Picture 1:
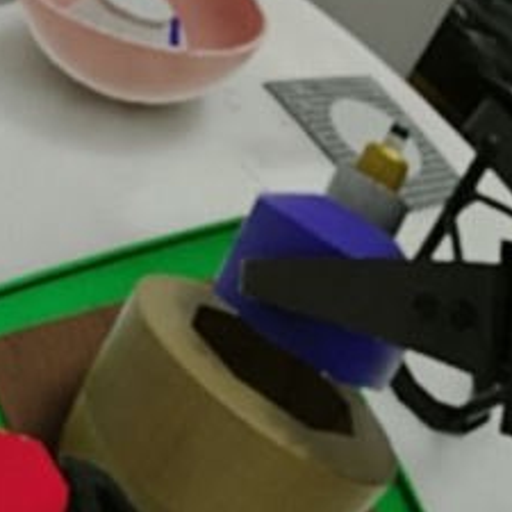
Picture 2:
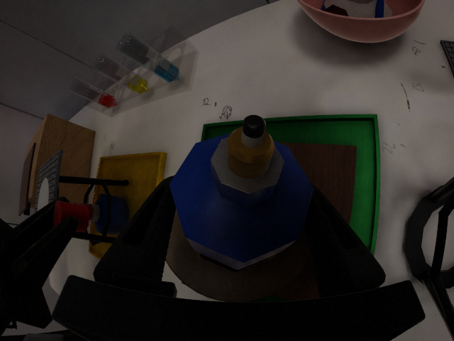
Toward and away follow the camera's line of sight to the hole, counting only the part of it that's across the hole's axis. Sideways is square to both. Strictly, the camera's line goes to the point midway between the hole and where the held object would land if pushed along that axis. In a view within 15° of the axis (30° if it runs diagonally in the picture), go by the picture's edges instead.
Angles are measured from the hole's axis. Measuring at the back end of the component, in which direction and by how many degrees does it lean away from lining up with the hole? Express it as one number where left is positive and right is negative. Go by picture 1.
+4°
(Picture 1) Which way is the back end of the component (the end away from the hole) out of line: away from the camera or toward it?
Away from the camera
